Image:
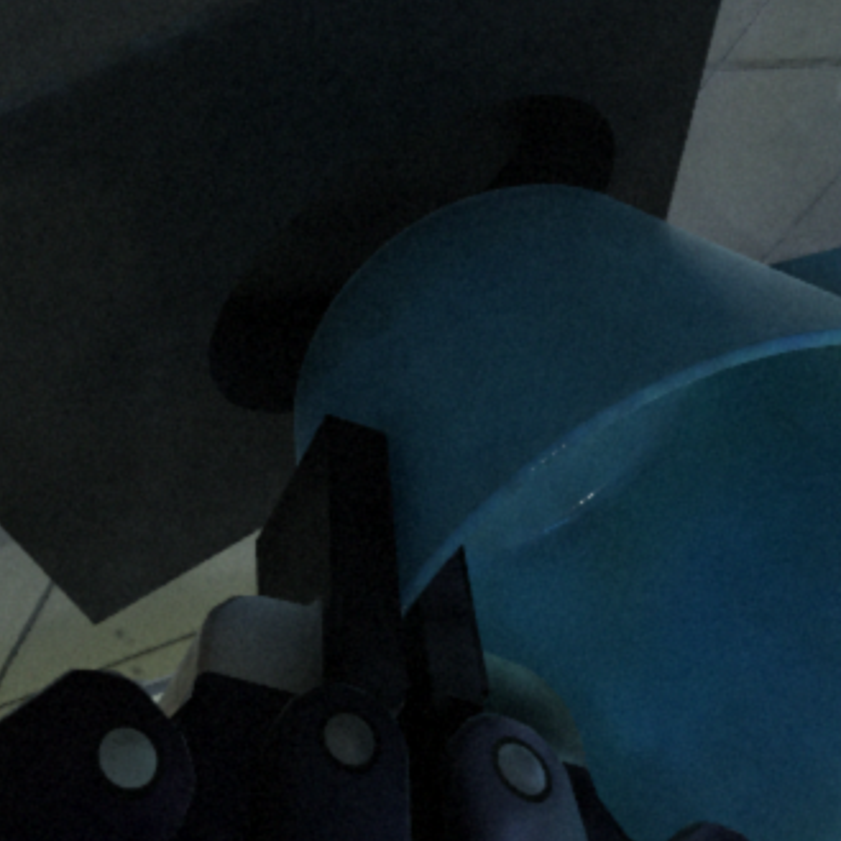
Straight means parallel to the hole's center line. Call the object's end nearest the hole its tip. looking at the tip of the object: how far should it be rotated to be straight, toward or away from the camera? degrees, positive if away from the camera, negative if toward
-26.2°

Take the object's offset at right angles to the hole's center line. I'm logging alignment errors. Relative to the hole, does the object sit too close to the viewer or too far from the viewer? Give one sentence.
It sits too far from the viewer.

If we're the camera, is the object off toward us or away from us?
away from us
